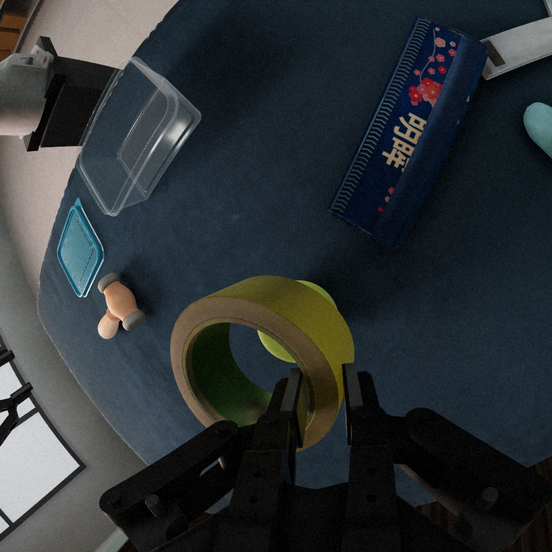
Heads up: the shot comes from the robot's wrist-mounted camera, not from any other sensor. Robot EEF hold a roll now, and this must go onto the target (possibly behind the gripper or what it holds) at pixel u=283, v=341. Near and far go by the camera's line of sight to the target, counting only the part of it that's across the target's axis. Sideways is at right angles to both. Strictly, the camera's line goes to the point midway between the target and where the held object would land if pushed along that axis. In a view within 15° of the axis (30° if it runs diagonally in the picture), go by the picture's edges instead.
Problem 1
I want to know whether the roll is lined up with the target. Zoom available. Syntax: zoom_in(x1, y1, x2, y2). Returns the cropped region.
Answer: zoom_in(200, 220, 390, 410)
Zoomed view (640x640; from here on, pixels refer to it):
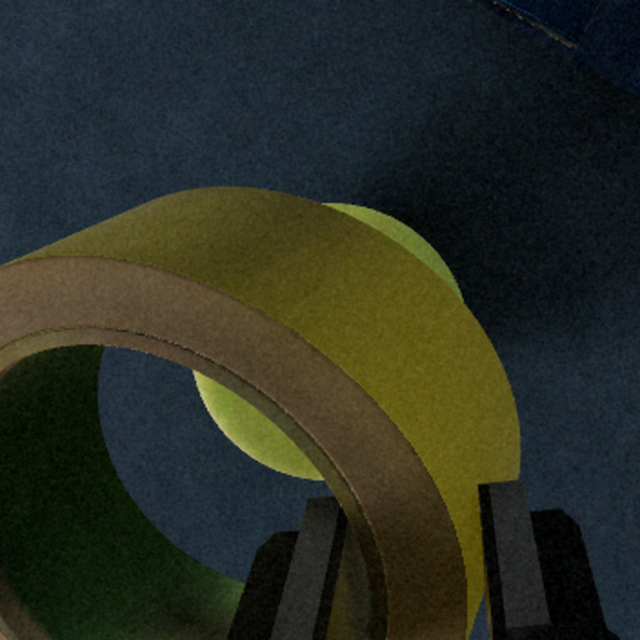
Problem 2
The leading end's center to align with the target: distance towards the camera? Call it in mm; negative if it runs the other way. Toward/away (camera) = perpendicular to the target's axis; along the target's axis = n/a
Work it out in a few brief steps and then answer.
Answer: Leading end at (259, 438), target at (281, 409)
Gap along the axis ≈ 7.6 mm
Pushed straight on, it lands at (273, 419)
Its miss has a component of 12.8 px away from the camera
Scale that way ≈ 3.8 px/mm
Offset = 12.8 / 3.8 = 3.4 mm
Answer: +3.4
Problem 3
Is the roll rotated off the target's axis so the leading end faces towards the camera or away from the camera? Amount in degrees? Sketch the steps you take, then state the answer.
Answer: Leading end at (259, 438)
30 mm back along its center line: (193, 510)
If it were straight, that would be at (196, 525)
The difference has a component of 9.6 px towards the camera
At about 3.9 px/mm, that's 9.6 / 3.9 = 2.5 mm
Its back end leans asin(2.5 / 30) = 5° that way, so its leading end points away from the camera
Answer: Away, 5 degrees
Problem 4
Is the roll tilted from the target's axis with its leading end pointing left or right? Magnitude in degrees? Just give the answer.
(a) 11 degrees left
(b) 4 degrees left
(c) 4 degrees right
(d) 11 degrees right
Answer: c
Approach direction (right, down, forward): [0.37, -0.30, 0.88]
